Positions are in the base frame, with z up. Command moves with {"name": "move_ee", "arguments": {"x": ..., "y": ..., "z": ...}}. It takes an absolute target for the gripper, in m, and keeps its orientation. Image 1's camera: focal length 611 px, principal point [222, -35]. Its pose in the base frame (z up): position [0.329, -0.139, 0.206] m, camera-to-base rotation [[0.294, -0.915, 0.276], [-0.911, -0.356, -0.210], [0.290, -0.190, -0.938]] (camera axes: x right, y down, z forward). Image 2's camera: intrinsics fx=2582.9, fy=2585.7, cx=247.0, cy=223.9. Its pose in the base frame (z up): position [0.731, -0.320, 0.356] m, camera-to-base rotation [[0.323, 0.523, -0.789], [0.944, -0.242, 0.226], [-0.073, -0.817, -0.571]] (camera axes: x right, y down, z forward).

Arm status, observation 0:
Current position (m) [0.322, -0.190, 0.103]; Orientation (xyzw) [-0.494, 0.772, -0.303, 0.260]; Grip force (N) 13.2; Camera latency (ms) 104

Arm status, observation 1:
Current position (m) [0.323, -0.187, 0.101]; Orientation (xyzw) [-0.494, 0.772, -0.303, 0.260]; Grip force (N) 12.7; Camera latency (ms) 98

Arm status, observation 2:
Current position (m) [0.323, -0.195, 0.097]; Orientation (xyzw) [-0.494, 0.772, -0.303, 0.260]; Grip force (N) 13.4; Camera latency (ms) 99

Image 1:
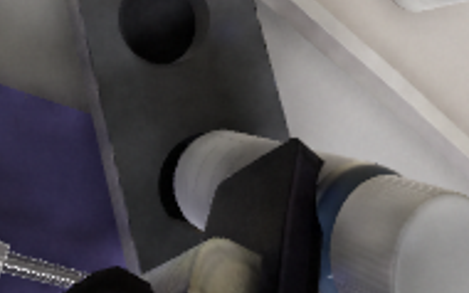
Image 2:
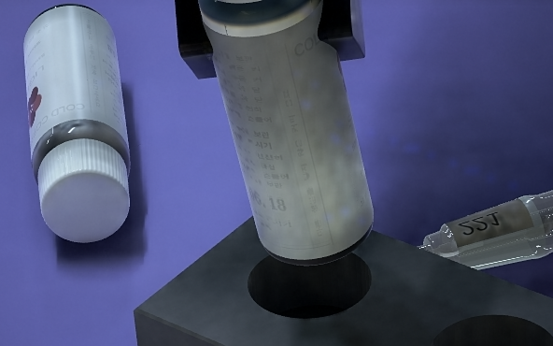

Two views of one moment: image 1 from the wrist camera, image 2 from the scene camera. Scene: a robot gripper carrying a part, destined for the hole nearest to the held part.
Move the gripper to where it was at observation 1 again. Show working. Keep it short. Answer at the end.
Now at [0.323, -0.195, 0.097]
Move by [0.000, 0.008, 0.004]
x: 0.323 + 0.000 = 0.323
y: -0.195 + 0.008 = -0.187
z: 0.097 + 0.004 = 0.101
So: {"name": "move_ee", "arguments": {"x": 0.323, "y": -0.187, "z": 0.101}}

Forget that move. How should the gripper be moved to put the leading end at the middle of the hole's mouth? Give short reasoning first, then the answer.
Now at [0.323, -0.195, 0.097]
Move by [-0.002, -0.002, -0.013]
x: 0.323 - 0.002 = 0.321
y: -0.195 - 0.002 = -0.197
z: 0.097 - 0.013 = 0.084
So: {"name": "move_ee", "arguments": {"x": 0.321, "y": -0.197, "z": 0.084}}
